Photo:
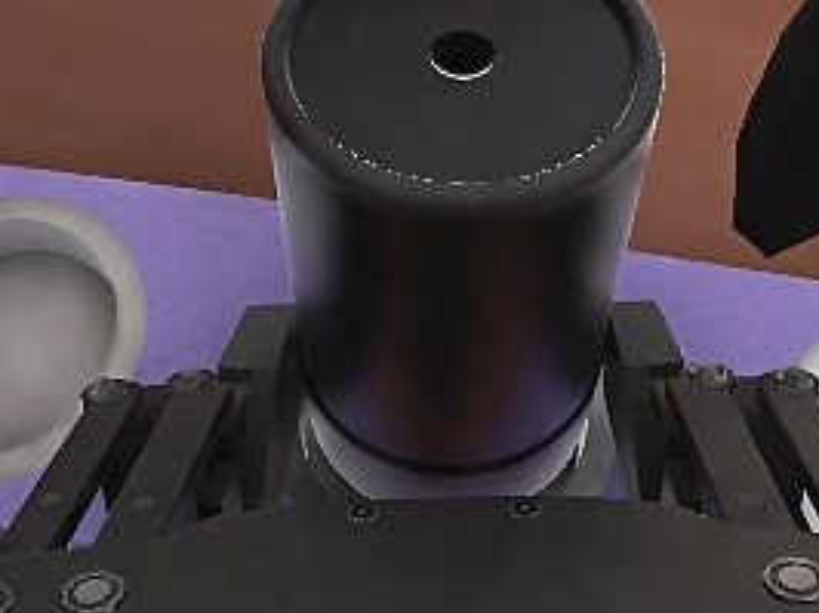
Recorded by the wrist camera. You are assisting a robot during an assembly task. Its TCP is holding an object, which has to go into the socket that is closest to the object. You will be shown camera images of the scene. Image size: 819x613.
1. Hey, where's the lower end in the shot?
(448, 390)

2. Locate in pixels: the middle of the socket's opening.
(443, 407)

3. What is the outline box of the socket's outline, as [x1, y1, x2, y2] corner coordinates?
[299, 281, 587, 547]

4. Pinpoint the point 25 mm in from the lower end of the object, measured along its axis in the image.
(452, 306)

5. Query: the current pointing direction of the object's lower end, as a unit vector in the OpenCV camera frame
[0.02, 0.52, 0.85]

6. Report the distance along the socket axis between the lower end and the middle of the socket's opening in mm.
7.1 mm

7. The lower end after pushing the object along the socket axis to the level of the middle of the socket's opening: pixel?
(447, 407)

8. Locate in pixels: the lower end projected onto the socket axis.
(443, 390)

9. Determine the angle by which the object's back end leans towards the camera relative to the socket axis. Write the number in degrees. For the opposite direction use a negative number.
-3

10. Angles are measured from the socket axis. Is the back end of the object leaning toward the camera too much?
No
